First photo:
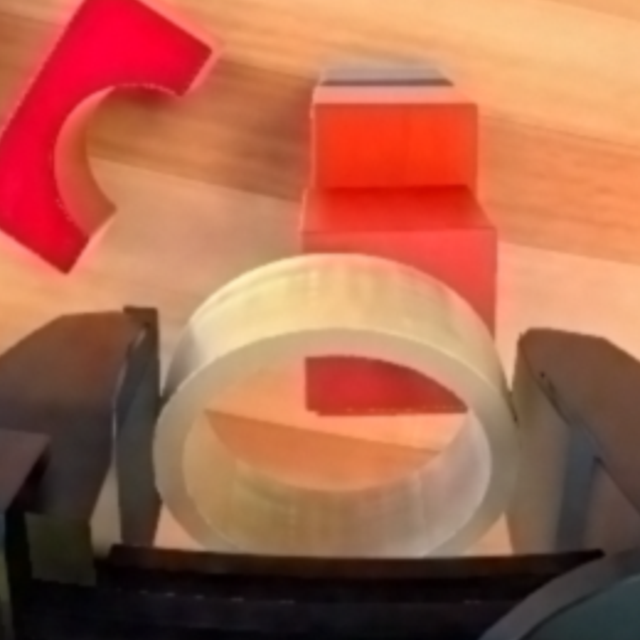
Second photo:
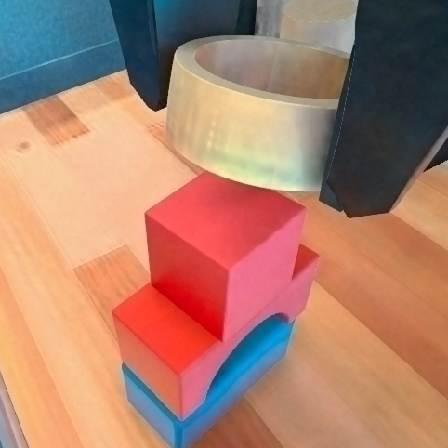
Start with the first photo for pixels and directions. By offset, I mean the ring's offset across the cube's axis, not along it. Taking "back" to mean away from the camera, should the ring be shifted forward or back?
back
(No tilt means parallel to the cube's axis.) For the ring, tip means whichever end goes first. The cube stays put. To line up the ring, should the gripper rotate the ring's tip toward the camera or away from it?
Rotate the tip 14° away from the camera.
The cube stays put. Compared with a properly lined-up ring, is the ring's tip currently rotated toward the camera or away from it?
The tip is rotated 14° toward the camera.
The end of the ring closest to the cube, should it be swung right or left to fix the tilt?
It should be swung left.
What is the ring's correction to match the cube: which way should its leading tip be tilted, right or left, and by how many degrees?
Left, 2 degrees
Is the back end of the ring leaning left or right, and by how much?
Left, 2°
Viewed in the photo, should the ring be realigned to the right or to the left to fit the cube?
Right
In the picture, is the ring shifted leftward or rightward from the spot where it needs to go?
It's shifted leftward.
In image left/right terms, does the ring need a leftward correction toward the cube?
No
